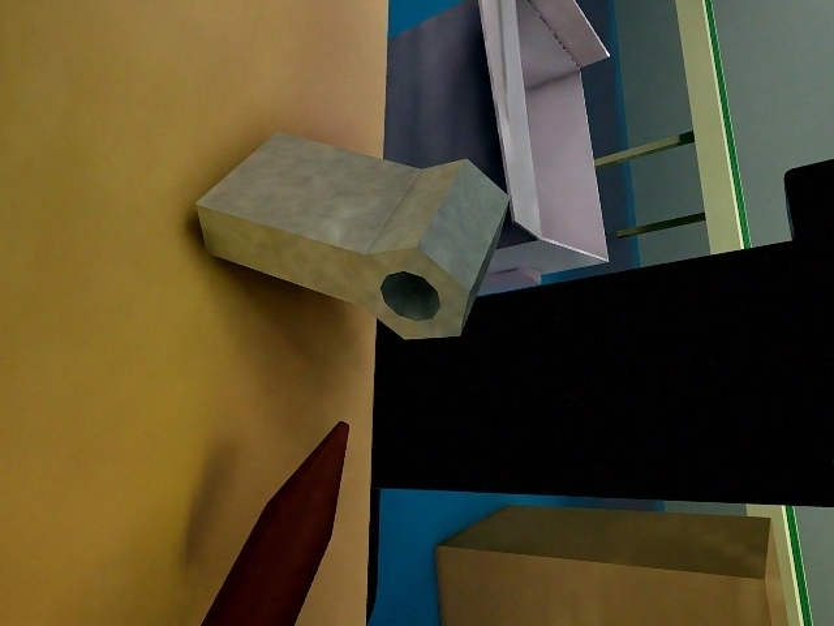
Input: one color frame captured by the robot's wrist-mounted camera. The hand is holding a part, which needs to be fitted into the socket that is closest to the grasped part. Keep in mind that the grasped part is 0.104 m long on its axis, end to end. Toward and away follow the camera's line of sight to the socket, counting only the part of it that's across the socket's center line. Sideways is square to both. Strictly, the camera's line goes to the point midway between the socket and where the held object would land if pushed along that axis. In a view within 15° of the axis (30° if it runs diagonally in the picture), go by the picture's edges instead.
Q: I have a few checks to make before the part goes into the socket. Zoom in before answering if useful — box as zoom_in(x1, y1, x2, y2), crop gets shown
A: zoom_in(190, 176, 640, 626)
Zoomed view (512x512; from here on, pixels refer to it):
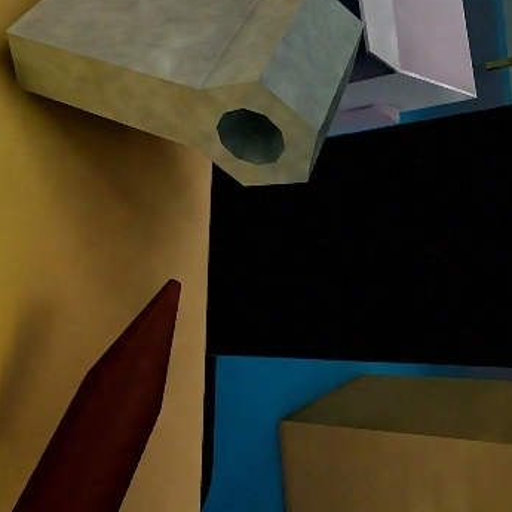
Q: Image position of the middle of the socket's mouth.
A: (250, 137)
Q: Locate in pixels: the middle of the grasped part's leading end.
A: (174, 283)
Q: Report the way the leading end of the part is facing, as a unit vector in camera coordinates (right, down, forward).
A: [0.27, -0.62, 0.74]
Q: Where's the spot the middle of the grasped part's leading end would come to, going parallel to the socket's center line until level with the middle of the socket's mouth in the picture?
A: (248, 144)
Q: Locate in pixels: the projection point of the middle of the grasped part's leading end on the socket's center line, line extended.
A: (175, 277)
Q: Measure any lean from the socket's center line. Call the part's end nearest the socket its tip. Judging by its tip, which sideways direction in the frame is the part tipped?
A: Left
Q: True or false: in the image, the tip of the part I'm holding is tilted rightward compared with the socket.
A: False
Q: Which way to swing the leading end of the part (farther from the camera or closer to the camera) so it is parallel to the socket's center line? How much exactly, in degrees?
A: 5° closer
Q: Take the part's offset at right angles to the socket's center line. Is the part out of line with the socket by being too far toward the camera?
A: No
